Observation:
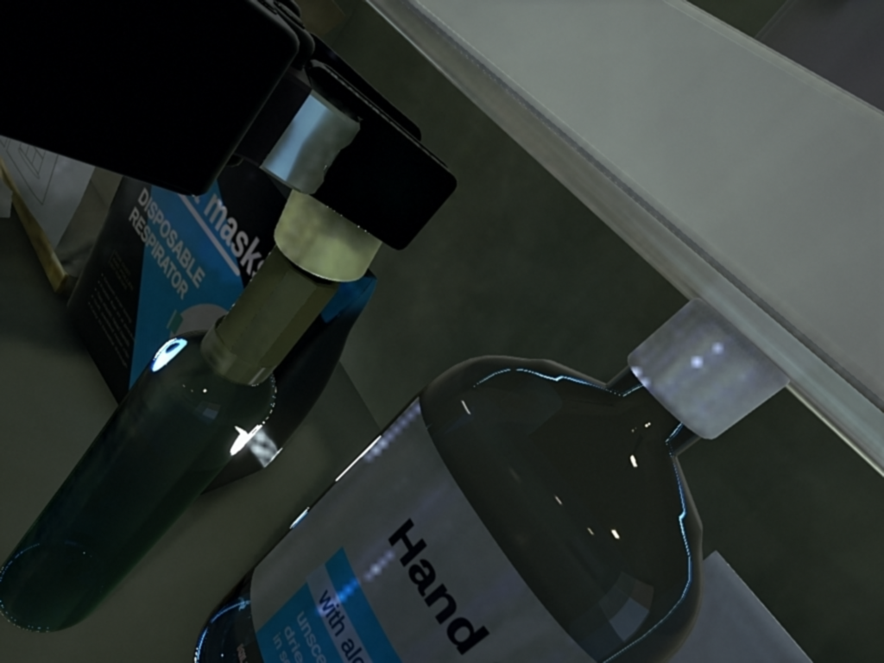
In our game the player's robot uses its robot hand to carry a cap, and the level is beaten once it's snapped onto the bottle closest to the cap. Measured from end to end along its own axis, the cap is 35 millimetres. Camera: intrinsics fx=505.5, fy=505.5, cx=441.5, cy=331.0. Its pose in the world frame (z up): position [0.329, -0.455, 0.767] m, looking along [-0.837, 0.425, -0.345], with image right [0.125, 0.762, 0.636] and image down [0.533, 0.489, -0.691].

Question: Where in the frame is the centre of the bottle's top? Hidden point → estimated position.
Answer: [309, 262]
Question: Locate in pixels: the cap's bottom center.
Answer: [319, 254]
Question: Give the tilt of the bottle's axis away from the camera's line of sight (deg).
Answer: 66°
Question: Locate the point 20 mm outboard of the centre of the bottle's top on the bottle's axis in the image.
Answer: [352, 204]
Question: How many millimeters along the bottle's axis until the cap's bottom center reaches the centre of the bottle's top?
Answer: 4 mm
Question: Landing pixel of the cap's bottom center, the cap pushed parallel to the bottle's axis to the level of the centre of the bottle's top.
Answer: [311, 266]
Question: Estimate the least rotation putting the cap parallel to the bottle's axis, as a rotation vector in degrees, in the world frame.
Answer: [-11, -2, 0]
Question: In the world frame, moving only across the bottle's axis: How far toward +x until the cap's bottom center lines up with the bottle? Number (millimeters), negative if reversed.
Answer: -2
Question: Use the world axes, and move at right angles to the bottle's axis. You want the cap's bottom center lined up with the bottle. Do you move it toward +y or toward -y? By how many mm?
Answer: -y, 1 mm
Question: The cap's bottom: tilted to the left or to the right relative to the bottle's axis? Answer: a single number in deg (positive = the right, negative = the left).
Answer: 10
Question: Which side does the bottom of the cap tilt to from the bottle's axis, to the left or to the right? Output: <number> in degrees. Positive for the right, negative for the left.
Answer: 10
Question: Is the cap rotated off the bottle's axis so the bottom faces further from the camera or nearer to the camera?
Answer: further
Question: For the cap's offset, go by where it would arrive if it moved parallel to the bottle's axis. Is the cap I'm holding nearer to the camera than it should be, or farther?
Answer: It's nearer than it should be.
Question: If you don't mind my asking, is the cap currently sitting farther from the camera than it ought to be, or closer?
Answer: closer
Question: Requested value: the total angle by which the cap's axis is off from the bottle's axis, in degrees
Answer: 11°
